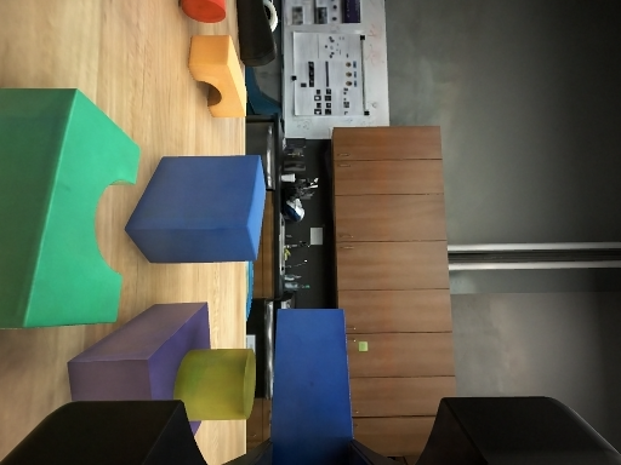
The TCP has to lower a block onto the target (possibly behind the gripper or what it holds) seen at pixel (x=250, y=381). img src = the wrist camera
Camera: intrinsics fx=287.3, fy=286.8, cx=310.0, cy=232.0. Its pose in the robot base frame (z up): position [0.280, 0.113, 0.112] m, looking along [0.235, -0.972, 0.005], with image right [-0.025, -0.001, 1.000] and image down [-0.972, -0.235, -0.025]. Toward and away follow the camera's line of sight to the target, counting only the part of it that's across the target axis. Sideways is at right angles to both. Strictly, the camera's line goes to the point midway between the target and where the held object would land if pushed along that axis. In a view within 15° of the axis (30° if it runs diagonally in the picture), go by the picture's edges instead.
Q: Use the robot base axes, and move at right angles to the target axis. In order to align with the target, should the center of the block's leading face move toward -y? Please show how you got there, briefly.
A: Move toward the bottom of the picture ≈ -5.6 mm, along [-0.97, 0.25, 0.00]
Move further from the camera ≈ 5.8 mm, along [-0.25, -0.97, 0.00]
y: -5.6 × 0.25 + 5.8 × -0.97 = -7.0 mm
Answer: Yes
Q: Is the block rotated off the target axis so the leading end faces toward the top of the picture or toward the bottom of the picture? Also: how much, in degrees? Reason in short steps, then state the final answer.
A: Leading end at x=279, y=391
30 mm back along its center line: x=330, y=391
If it were straight, that would be at x=330, y=390
The difference has a component of 1.0 px toward the bottom of the picture
At about 1.96 px/mm, that's 1.0 / 1.96 = 0.5 mm
Its tail end leans asin(0.5 / 30) = 1° that way, so its leading end points toward the top of the picture
Answer: Up, 1 degree
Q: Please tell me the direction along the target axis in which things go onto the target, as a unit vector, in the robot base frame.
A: [0.00, 0.00, -1.00]
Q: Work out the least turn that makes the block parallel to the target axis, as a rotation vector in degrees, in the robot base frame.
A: [-1, 1, 0]
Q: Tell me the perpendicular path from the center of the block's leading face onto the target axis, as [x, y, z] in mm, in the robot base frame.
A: [4.0, -7.0, 0.0]
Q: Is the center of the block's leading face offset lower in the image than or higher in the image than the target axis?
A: Lower
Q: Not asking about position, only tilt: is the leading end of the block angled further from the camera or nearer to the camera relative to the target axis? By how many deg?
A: Nearer, 1 degree
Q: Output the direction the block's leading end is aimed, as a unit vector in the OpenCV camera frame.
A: [-1.00, 0.00, -0.01]
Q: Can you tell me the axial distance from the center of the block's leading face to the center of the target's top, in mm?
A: 18.2 mm
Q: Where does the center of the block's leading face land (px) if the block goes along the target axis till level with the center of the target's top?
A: x=248, y=392
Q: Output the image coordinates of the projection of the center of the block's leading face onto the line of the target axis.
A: x=280, y=381
